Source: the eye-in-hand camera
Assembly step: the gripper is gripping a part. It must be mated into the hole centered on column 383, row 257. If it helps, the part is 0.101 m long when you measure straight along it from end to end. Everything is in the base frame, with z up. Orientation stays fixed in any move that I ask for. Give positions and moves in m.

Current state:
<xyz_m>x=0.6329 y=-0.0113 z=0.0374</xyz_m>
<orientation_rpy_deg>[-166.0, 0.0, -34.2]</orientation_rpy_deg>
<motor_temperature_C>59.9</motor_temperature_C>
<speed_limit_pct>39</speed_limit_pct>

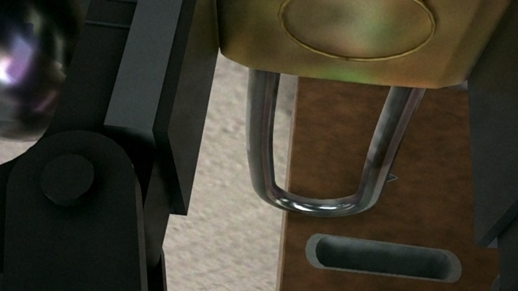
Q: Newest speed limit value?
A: 39%
